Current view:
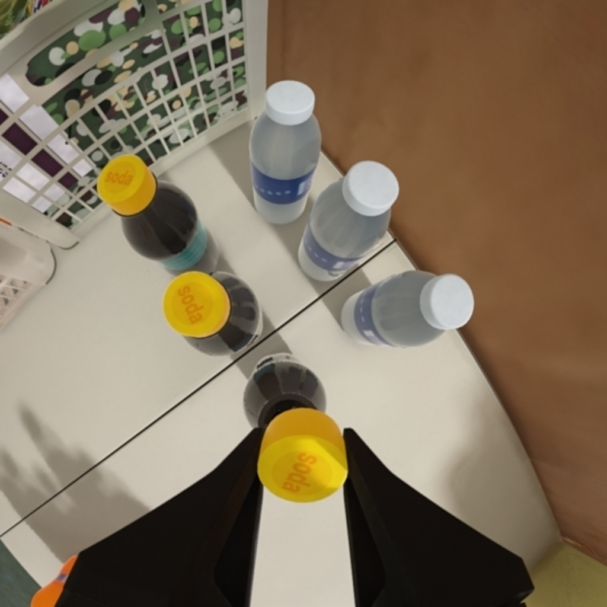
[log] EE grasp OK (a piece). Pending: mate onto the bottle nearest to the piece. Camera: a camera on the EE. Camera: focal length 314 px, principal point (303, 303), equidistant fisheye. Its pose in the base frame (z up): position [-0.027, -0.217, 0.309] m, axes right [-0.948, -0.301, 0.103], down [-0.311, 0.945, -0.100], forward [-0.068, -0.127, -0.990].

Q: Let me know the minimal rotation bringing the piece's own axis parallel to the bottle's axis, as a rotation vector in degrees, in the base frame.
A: [15, -2, 0]

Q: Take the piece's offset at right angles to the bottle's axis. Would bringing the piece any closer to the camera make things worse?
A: Yes

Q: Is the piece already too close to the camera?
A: Yes

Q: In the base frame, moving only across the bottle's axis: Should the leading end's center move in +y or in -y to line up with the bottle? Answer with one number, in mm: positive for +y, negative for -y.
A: +4.8

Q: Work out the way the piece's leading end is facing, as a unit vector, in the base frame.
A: [-0.04, -0.25, -0.97]

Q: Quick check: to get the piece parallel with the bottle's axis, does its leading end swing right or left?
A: left

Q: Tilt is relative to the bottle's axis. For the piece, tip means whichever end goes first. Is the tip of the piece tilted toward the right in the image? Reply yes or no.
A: yes

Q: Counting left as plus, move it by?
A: 3.5 mm

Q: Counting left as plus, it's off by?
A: -3.5 mm

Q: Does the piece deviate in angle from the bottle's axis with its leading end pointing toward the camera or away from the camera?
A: toward

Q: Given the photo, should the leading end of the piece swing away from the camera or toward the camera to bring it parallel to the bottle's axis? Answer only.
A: away

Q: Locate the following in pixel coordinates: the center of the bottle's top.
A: (291, 432)

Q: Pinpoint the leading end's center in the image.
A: (303, 441)

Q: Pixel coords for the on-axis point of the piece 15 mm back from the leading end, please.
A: (302, 466)

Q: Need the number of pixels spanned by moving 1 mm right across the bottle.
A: 2.3

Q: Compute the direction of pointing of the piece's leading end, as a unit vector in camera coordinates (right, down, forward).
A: [0.01, -0.13, 0.99]

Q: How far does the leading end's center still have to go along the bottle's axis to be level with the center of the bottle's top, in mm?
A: 24.2 mm

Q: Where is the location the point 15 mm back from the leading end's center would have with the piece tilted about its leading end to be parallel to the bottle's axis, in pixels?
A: (308, 457)

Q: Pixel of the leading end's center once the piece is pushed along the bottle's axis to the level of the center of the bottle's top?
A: (297, 423)
